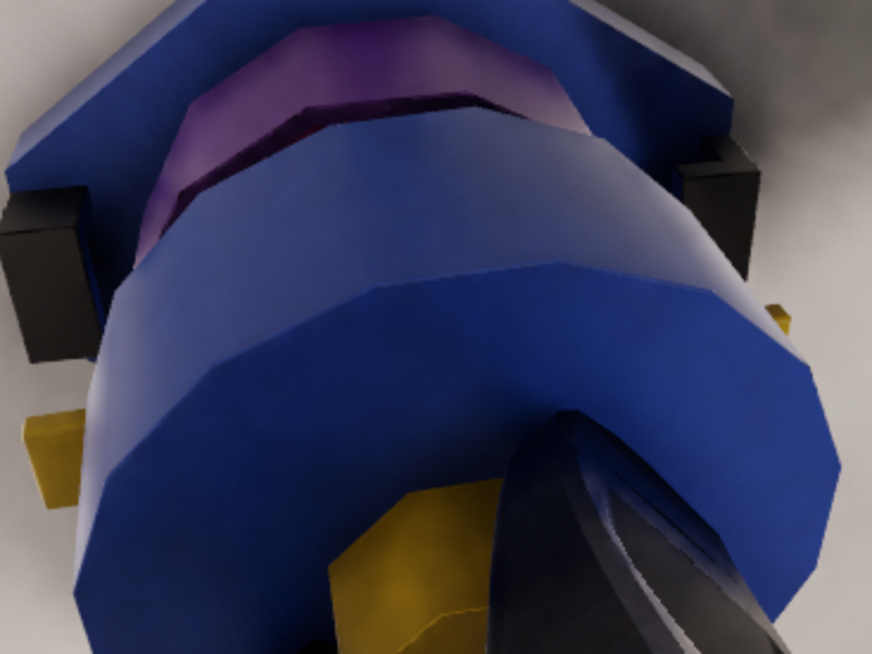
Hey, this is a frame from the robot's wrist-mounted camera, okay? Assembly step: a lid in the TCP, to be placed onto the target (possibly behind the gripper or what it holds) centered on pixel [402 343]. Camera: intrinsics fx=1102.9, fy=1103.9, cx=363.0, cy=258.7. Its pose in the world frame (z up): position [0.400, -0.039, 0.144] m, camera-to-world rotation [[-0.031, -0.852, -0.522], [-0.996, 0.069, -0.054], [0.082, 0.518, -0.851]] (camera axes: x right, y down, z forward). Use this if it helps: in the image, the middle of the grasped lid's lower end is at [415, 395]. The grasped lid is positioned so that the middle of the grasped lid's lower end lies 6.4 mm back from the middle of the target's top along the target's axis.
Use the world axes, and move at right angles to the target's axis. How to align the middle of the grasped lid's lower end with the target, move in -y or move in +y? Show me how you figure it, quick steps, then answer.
Move right ≈ -0.4 mm, along [0.14, -0.99, 0.00]
Move away from the camera ≈ -2.7 mm, along [-0.99, -0.14, 0.00]
y: -0.4 × -0.99 + -2.7 × -0.14 = 0.8 mm
=> +y
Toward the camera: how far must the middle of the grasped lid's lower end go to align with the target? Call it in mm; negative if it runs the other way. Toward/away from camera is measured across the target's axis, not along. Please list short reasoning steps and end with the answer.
Leading end at [415, 395], target at [402, 343]
Gap along the axis ≈ 6.4 mm
Pushed straight on, it lands at [409, 361]
Its miss has a component of 18.6 px away from the camera
Scale that way ≈ 6.89 px/mm
Offset = 18.6 / 6.89 = 2.7 mm
=> 2.7
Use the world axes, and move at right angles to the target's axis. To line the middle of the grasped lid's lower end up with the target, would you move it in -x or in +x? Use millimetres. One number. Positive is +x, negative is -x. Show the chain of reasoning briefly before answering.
Move right ≈ -0.4 mm, along [0.14, -0.99, 0.00]
Move away from the camera ≈ -2.7 mm, along [-0.99, -0.14, 0.00]
x: -0.4 × 0.14 + -2.7 × -0.99 = 2.6 mm
=> 2.6
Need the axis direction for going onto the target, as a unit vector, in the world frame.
[0.00, 0.00, -1.00]
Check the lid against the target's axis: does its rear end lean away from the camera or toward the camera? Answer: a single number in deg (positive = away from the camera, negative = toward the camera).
3
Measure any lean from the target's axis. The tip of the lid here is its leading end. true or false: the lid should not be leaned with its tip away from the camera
false
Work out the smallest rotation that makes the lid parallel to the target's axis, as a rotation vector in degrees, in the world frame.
[-4, 3, 0]
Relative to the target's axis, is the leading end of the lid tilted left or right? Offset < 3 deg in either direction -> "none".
left
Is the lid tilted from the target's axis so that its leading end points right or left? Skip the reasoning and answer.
left
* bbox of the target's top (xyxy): [126, 91, 664, 539]
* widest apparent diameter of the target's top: 541 px
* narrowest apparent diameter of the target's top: 437 px
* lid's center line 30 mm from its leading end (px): [480, 612]
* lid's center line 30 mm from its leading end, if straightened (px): [457, 604]
